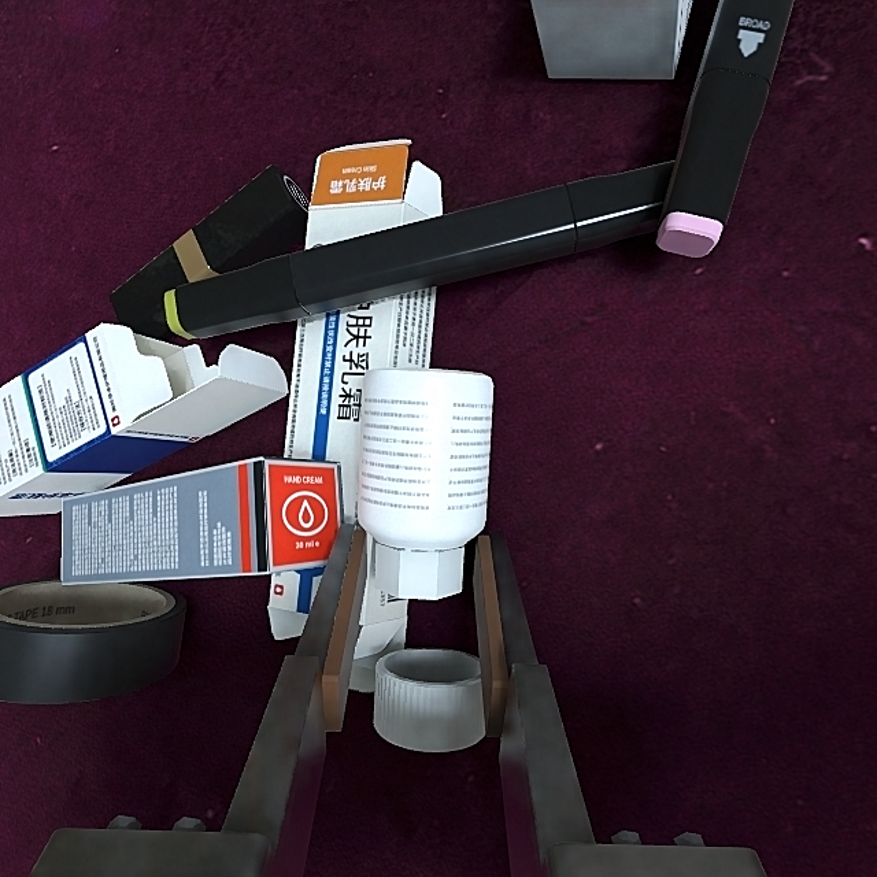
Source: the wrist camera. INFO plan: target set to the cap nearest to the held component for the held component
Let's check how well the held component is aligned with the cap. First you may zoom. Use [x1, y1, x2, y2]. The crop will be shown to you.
[200, 250, 680, 730]
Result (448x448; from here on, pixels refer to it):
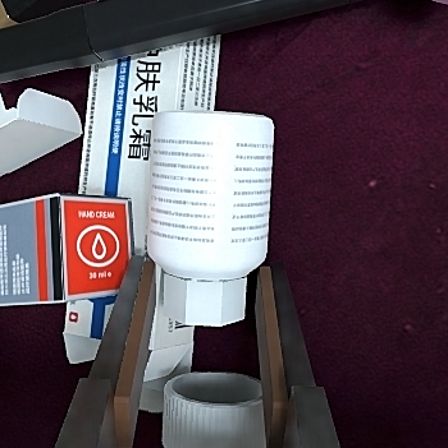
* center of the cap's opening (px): (218, 386)
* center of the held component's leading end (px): (204, 311)
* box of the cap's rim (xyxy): [171, 372, 264, 403]
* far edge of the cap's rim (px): (218, 372)
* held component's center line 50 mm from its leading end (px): (212, 133)
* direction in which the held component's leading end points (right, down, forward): [-0.05, 1.00, 0.07]
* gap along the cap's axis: 19.7 mm
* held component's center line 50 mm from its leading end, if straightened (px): (212, 135)
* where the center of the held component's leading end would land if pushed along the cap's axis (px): (200, 383)

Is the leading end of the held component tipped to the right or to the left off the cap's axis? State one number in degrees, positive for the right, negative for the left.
0

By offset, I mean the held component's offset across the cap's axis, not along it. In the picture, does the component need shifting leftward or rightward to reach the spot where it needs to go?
It needs shifting rightward.

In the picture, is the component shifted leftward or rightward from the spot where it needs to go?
It's shifted leftward.

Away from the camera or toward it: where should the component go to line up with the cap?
Toward it

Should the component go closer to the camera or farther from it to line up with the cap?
Closer

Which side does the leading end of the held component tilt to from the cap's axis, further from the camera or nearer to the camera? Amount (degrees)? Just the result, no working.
further, 7°
